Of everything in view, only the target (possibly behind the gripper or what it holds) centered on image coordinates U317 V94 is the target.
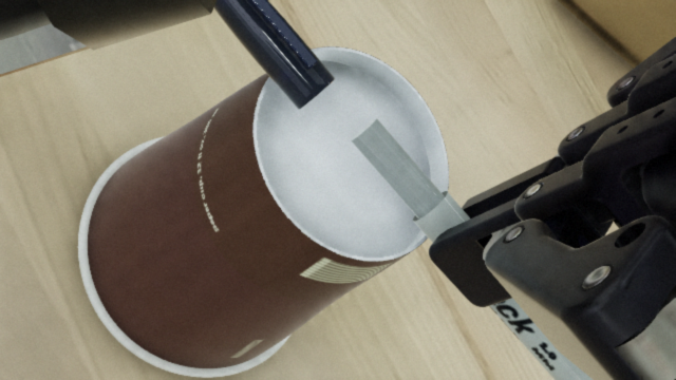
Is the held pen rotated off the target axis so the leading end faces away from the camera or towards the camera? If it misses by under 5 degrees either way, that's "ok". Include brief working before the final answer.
Leading end at (363, 129)
50 mm back along its center line: (486, 271)
If it were straight, that would be at (485, 272)
The difference has a component of 0.0 px towards the camera
At about 1.07 px/mm, that's 0.0 / 1.07 = 0.0 mm
Its tail end leans asin(0.0 / 50) = 0° that way
Answer: ok
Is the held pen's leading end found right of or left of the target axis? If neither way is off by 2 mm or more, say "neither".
Right
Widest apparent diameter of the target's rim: 40 px
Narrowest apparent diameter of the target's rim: 1 px
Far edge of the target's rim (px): (316, 94)
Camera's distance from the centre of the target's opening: 24.5 cm
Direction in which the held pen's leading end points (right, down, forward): [-0.66, -0.75, -0.12]
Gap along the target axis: 14.7 mm
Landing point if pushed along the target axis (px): (326, 86)
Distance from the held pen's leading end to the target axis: 3.3 mm
